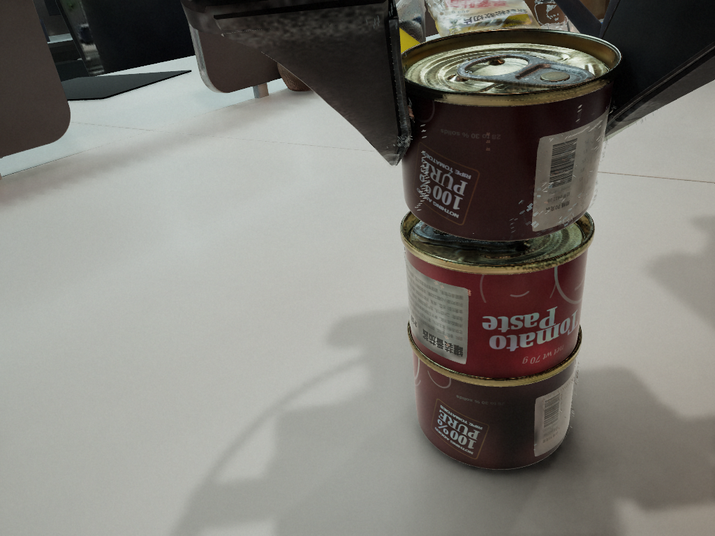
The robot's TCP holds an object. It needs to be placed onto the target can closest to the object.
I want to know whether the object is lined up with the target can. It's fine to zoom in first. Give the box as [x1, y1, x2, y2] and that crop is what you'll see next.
[290, 0, 640, 350]
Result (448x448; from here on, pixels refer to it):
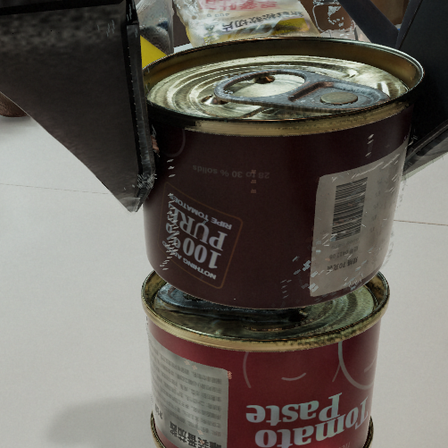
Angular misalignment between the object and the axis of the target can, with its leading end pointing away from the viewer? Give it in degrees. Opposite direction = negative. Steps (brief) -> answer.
If it were straight, the object would be seen about 69° from end-on
It's seen about 61° from end-on
Its back end leans 69 - 61 = 8° toward the viewer, so its leading end points away from the viewer
Answer: 8
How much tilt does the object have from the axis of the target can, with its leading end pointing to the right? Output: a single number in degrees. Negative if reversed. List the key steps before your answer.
Leading end at (263, 251)
30 mm back along its center line: (272, 118)
If it were straight, that would be at (266, 113)
The difference has a component of 5.9 px to the right
At about 5.11 px/mm, that's 5.9 / 5.11 = 1.2 mm
Its back end leans asin(1.2 / 30) = 2° that way, so its leading end points to the left
Answer: -2
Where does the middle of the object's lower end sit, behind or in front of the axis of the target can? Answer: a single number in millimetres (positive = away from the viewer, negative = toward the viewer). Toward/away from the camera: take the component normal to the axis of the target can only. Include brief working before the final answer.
Leading end at (263, 251), target can at (260, 282)
Gap along the axis ≈ 6.5 mm
Pushed straight on, it lands at (263, 277)
Its miss has a component of 5.2 px away from the viewer
Scale that way ≈ 1.76 px/mm
Offset = 5.2 / 1.76 = 3.0 mm
Answer: 3.0
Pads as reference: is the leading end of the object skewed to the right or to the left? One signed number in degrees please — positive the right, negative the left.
0
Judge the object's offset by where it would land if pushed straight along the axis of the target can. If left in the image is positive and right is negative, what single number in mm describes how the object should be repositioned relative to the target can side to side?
+0.6 mm
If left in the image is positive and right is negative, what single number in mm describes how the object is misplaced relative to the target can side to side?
-0.6 mm
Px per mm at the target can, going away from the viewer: 1.8
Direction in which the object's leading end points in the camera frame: [0.10, 0.80, 0.59]
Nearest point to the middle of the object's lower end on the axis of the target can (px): (260, 255)
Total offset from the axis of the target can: 3.0 mm
